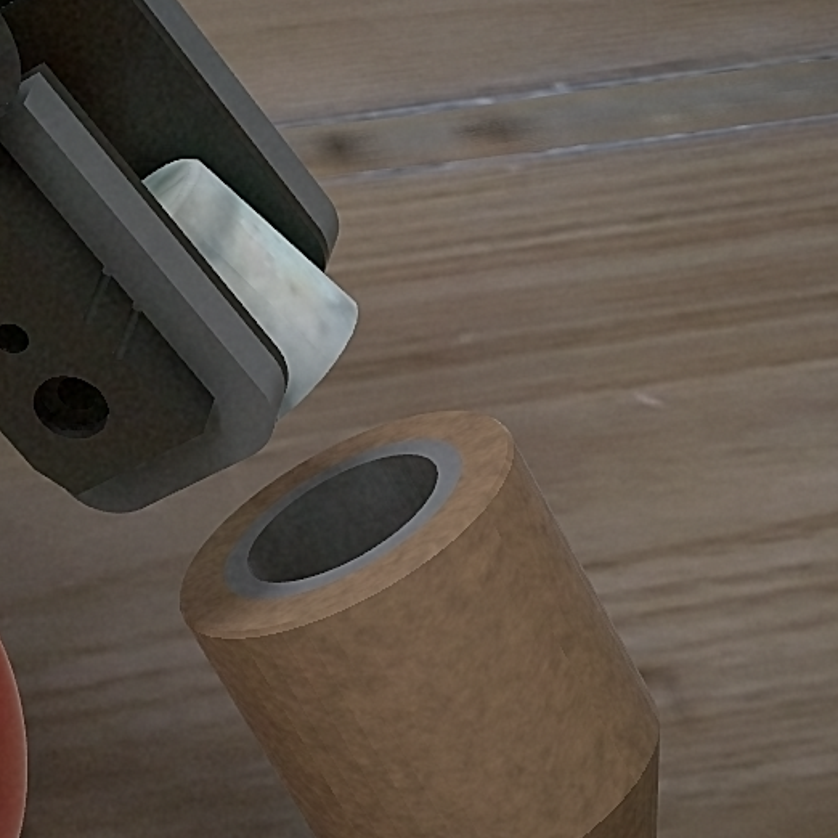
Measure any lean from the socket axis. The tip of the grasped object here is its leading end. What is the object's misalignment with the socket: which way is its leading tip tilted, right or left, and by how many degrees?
Right, 14 degrees
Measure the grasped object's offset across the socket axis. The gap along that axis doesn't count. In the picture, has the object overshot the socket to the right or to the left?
It has overshot to the right.
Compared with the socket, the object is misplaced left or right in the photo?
Right
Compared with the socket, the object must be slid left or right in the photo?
Left
